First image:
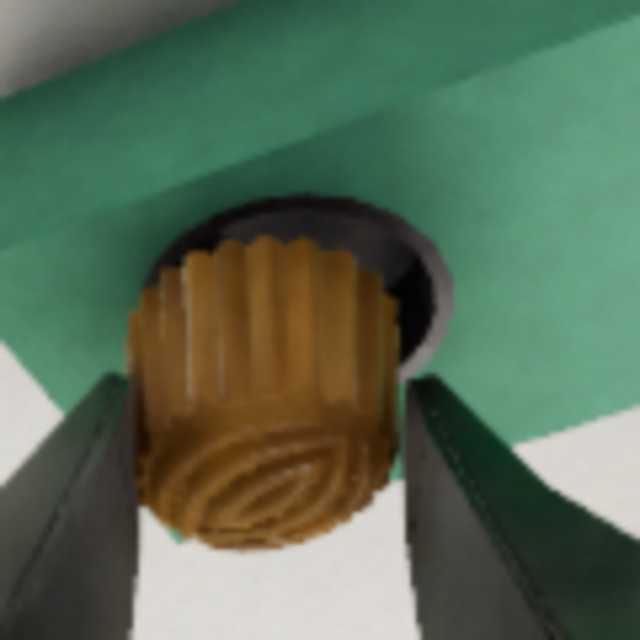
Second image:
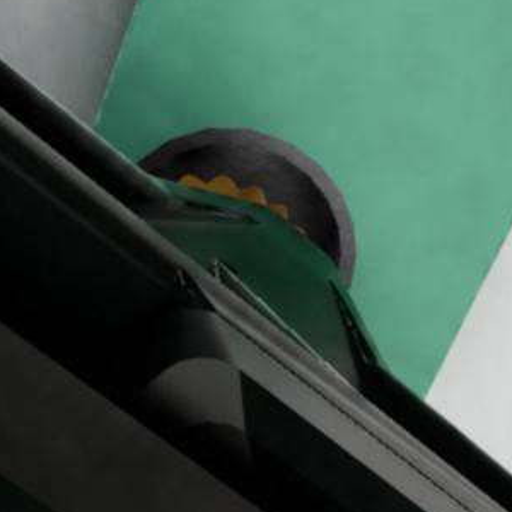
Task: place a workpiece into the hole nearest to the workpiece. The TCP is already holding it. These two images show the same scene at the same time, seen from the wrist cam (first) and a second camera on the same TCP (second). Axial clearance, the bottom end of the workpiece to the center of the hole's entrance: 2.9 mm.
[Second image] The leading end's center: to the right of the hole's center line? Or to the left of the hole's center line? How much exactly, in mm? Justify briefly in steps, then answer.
Leading end at (207, 278), hole at (228, 251)
Gap along the axis ≈ 2.9 mm
Pushed straight in, it lands at (208, 267)
Its miss has a component of 18.2 px to the left
Scale that way ≈ 7.63 px/mm
Offset = 18.2 / 7.63 = 2.4 mm
So: Left, 2.4 mm

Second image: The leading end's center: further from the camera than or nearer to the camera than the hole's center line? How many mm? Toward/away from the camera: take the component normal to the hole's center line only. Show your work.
The second image: leading end at (207, 278), hole at (228, 251)
The first image: leading end at (261, 333), hole at (295, 314)
Let g be the gap along the axis, d the offset away from the second image's camera, and s the offset to the right in the second image
s ≈ -2.4 mm
In the second image it looks 3.8 mm out along the axis: 0.47 g + 0.88 d + 0.01 s = 3.8
In the first image it looks 1.9 mm out along the axis: 0.71 g + 0.43 d + 0.55 s = 1.9
Solving: g = 2.8 mm, d = 2.8 mm
So: Further, 2.8 mm
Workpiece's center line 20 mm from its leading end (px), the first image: (264, 482)
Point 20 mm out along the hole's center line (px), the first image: (297, 459)
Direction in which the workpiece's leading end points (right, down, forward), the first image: [-0.04, -0.64, 0.77]
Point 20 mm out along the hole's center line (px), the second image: (219, 330)
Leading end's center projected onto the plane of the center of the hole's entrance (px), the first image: (261, 313)

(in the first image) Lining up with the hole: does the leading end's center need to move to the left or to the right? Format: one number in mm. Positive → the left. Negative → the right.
-3.6

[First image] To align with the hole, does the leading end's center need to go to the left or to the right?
Right

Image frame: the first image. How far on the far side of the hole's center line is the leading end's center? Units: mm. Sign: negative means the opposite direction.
-0.1
